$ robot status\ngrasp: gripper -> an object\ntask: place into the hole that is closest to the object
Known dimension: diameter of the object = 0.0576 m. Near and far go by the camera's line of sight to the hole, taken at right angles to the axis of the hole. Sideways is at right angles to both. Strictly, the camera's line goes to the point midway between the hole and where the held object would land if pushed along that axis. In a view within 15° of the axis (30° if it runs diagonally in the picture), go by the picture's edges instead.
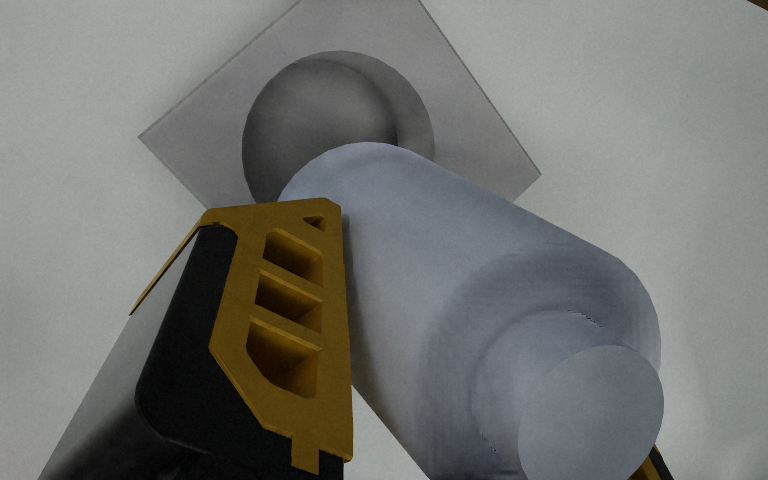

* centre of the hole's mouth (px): [342, 153]
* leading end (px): [367, 242]
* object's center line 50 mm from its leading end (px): [429, 292]
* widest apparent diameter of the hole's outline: 200 px
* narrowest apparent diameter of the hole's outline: 192 px
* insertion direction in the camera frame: [-0.29, -0.19, 0.94]
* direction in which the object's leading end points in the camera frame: [-0.30, -0.22, 0.93]
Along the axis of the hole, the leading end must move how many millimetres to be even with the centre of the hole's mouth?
Hard to tell from nearly end-on: roughly 9 to 30 mm. A look from the side would help.
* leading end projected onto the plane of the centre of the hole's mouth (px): [350, 230]
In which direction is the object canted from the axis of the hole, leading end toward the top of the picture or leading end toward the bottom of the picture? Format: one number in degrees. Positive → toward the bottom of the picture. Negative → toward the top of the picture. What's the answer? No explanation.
-1
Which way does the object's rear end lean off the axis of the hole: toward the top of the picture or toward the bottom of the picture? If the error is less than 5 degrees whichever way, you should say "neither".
neither
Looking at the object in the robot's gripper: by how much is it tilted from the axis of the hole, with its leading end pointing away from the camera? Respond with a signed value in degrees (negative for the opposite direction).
-1
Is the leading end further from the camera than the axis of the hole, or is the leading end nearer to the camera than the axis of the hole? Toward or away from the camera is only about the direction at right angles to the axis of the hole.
further
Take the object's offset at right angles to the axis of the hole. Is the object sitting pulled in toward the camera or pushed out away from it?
Pushed out away from the camera, 13 mm.
